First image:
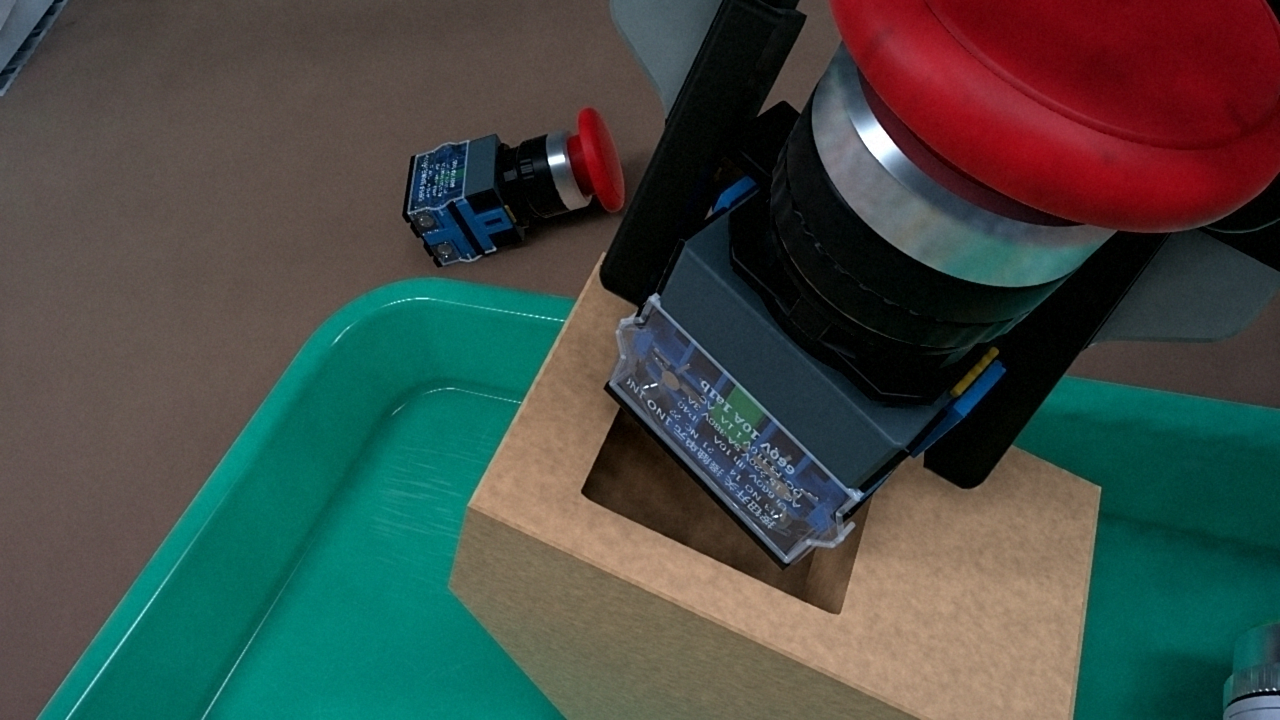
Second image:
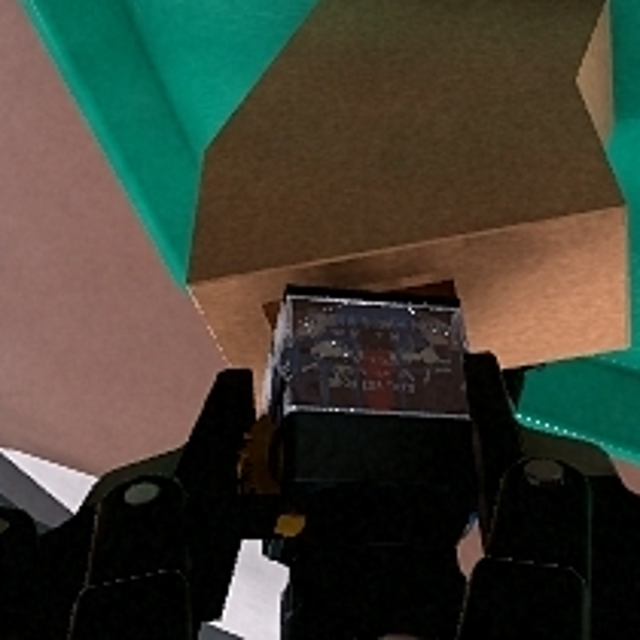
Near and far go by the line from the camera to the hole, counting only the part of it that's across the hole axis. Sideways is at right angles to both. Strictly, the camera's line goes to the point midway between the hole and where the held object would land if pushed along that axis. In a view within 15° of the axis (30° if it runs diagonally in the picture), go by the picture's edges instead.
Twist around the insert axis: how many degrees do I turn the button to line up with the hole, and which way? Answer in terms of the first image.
22.9°, counterclockwise
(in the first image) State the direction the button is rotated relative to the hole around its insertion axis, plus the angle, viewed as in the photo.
clockwise, 22.9°
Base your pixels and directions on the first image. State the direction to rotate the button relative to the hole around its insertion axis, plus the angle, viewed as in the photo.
counterclockwise, 22.9°
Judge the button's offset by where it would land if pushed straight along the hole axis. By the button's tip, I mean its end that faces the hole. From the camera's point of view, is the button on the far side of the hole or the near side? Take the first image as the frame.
The far side
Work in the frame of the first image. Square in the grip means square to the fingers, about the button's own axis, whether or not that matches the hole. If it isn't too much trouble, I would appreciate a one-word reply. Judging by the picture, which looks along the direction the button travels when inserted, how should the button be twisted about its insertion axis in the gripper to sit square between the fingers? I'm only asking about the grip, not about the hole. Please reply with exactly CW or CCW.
CCW
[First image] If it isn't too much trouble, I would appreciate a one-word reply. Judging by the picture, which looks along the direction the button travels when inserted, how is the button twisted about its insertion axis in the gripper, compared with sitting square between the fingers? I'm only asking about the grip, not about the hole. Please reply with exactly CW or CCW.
CW
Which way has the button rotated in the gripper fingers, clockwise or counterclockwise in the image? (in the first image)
Clockwise
